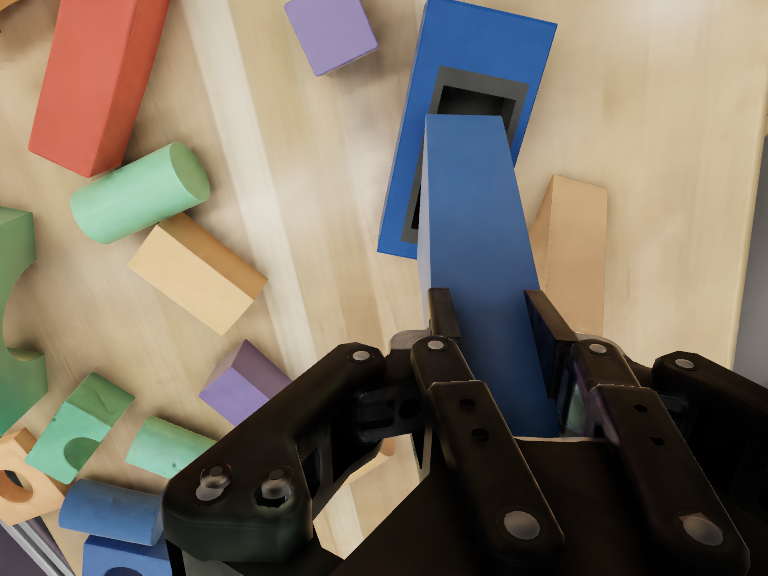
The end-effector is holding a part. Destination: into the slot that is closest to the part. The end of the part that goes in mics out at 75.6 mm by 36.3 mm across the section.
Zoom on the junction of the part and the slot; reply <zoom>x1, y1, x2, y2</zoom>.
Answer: <zoom>190, 0, 650, 460</zoom>
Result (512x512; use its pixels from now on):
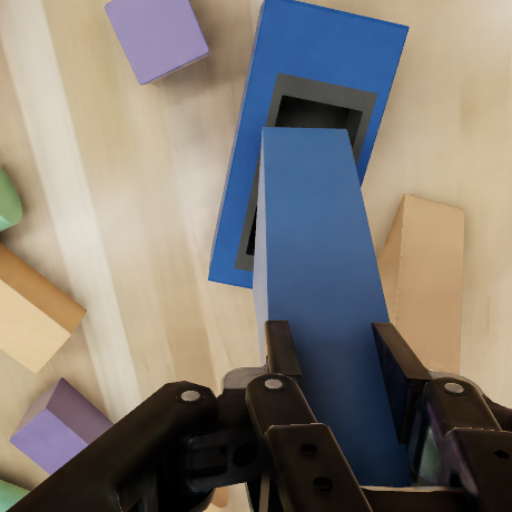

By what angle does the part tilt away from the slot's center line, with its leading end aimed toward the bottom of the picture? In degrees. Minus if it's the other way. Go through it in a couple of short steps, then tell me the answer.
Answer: Leading end at (296, 215)
50 mm back along its center line: (311, 243)
If it were straight, that would be at (311, 246)
The difference has a component of 2.6 px toward the top of the picture
At about 2.62 px/mm, that's 2.6 / 2.62 = 1.0 mm
Its tail end leans asin(1.0 / 50) = 1° that way, so its leading end points toward the bottom of the picture
=> 1

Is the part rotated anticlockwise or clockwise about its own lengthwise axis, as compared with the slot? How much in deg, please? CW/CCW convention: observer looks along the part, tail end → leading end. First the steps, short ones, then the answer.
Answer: Across its leading end, its midline runs from (256, 213) to (336, 216)
Matched to the slot, that would run from (257, 207) to (335, 223)
So it's rolled about 9° anticlockwise
=> 9 deg anticlockwise

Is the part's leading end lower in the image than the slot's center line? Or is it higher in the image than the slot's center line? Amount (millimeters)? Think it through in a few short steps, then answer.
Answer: Leading end at (296, 215), slot at (301, 186)
Gap along the axis ≈ 24.5 mm
Pushed straight in, it lands at (291, 203)
Its miss has a component of 17.1 px toward the bottom of the picture
Scale that way ≈ 2.05 px/mm
Offset = 17.1 / 2.05 = 8.3 mm
=> 8.3 mm lower

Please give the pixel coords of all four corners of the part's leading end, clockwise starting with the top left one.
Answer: (262, 126), (346, 129), (327, 294), (252, 291)

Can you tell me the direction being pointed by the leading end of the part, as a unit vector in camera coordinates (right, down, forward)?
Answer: [0.02, -0.38, 0.92]
